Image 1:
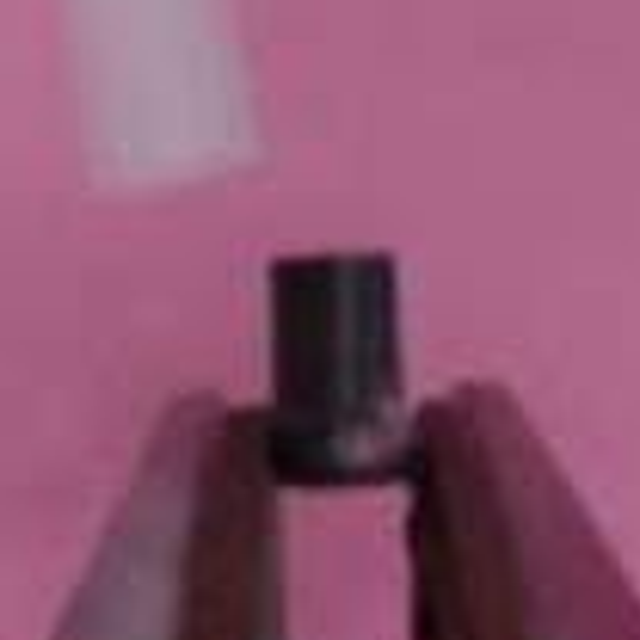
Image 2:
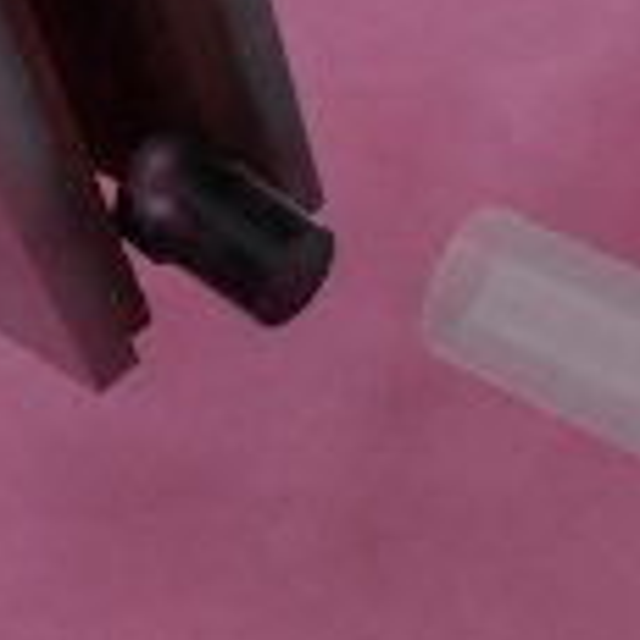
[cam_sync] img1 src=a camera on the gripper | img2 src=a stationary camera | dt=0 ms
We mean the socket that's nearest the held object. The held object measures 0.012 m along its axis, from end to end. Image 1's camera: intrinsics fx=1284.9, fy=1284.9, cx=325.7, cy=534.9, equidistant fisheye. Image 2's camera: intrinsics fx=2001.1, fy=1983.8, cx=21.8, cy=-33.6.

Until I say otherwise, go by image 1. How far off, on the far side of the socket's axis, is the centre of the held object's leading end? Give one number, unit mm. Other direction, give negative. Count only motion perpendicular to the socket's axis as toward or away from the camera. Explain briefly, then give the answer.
Image 1: leading end at [331, 258], socket at [178, 171]
Image 2: leading end at [296, 278], socket at [461, 277]
Let g be the gap along the axis, d the offset away from image 1's camera, and s the offset to the right in image 1
s ≈ 7.2 mm
In image 1 it looks 6.2 mm out along the axis: 0.99 g + 0.14 d - 0.01 s = 6.2
In image 2 it looks 4.3 mm across the axis (down is positive): 0.53 d + 0.85 s = 4.3
Solving: g = 6.8 mm, d = -3.4 mm
Answer: -3.4
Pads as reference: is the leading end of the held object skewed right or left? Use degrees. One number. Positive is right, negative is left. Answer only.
-1
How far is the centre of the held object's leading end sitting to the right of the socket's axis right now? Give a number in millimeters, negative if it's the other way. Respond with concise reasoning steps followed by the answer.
Leading end at [331, 258], socket at [178, 171]
Gap along the axis ≈ 6.8 mm
Pushed straight in, it lands at [306, 136]
Its miss has a component of 132.2 px right
Scale that way ≈ 18.31 px/mm
Offset = 132.2 / 18.31 = 7.2 mm
Answer: 7.2
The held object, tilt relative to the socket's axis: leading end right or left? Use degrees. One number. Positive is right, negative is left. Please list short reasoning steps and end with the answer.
Leading end at [331, 258]
10 mm back along its center line: [340, 444]
If it were straight, that would be at [368, 441]
The difference has a component of 28.3 px left
At about 18.59 px/mm, that's 28.3 / 18.59 = 1.5 mm
Its rear end leans asin(1.5 / 10) = 9° that way, so its leading end points right
Answer: 9
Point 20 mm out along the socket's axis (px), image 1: [250, 517]
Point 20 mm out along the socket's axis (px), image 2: [191, 149]
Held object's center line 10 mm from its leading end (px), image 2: [175, 193]
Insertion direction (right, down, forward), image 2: [0.77, 0.34, -0.54]
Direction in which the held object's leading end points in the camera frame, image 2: [0.67, 0.43, -0.61]
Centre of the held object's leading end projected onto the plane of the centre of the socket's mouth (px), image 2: [395, 327]
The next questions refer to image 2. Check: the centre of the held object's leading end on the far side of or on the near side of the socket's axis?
Near side
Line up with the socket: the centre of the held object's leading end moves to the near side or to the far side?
Far side
